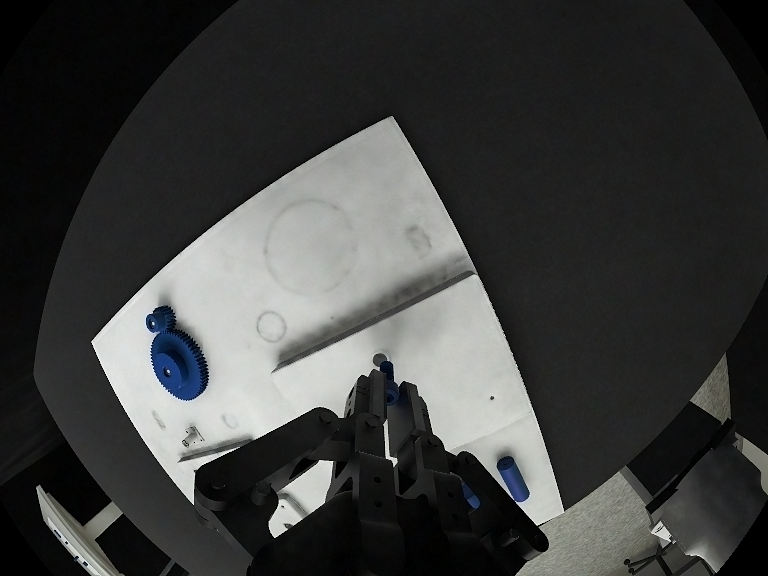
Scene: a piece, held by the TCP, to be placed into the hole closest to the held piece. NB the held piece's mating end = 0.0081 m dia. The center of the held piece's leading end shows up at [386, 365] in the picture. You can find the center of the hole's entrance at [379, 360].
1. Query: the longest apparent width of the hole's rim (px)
15 px
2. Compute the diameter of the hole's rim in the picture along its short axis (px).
13 px
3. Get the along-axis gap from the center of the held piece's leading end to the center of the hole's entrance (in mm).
7.1 mm
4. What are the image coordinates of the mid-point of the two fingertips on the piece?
[386, 397]
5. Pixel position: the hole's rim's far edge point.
[378, 366]
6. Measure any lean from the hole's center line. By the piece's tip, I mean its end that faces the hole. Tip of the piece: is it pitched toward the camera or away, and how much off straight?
Toward, 13.5°
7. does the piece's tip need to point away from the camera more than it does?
yes
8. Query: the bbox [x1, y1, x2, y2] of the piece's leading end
[379, 360, 393, 371]
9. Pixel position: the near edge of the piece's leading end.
[387, 360]
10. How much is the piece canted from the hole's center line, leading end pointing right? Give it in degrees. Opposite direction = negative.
-7.4
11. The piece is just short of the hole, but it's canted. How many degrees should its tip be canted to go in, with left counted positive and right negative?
-7.4°
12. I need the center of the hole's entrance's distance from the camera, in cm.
18.7 cm
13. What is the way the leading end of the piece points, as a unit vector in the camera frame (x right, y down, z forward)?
[0.00, -0.39, 0.92]
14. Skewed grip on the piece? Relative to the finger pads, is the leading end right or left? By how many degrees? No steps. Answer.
left, 0.8 degrees
